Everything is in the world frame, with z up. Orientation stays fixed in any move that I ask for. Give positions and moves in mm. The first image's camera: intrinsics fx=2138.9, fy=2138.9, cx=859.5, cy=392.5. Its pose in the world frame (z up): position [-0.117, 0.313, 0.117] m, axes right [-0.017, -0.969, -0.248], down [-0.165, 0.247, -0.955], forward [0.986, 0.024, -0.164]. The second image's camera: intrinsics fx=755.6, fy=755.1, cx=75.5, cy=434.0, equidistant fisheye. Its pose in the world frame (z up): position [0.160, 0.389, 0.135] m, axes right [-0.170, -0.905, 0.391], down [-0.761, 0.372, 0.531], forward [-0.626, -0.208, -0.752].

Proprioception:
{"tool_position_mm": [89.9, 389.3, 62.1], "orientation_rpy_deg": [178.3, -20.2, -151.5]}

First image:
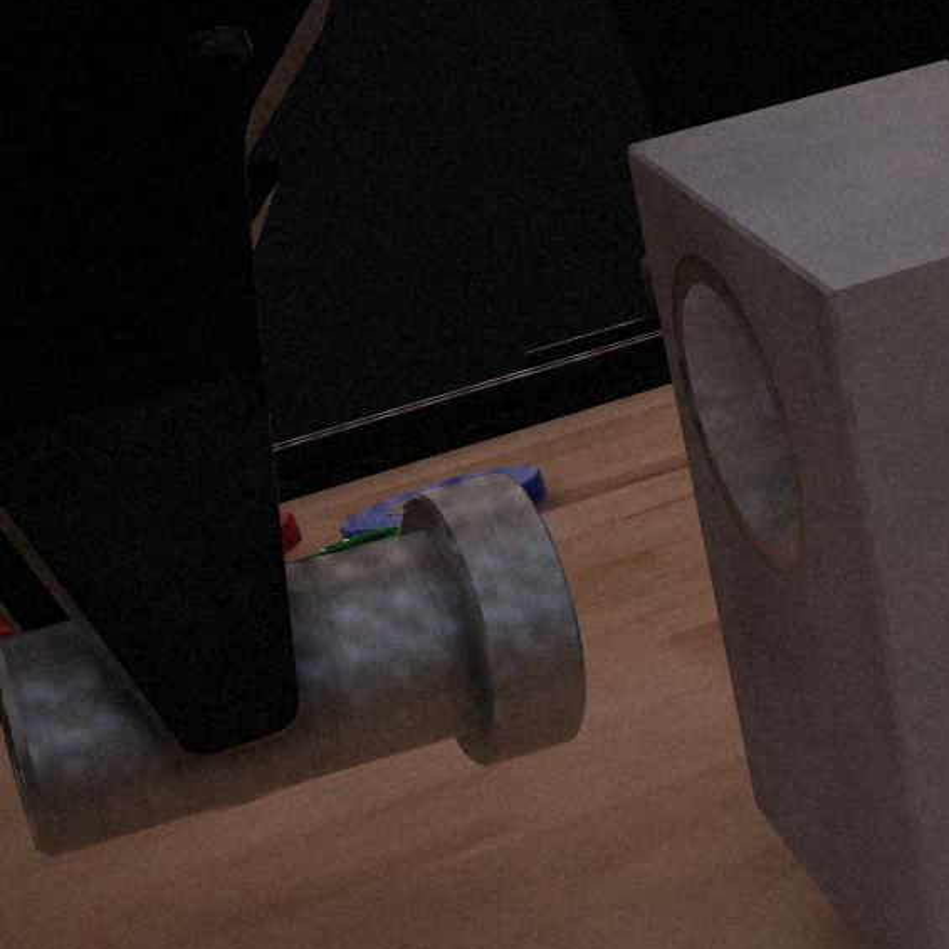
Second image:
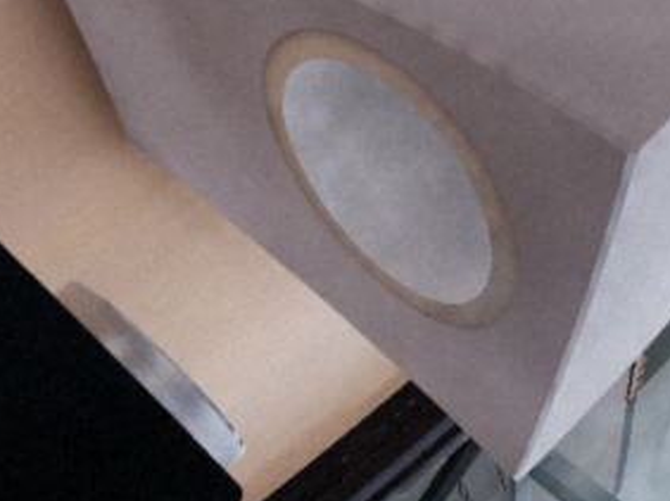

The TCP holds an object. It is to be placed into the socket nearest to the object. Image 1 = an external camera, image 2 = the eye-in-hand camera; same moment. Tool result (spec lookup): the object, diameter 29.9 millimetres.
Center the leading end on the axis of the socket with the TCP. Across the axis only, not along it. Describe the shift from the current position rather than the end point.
[10.0, 3.7, 11.6]

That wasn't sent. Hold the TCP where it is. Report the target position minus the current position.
[0.0, 0.0, 0.0]

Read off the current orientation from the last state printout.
[178.3, -20.2, -151.5]
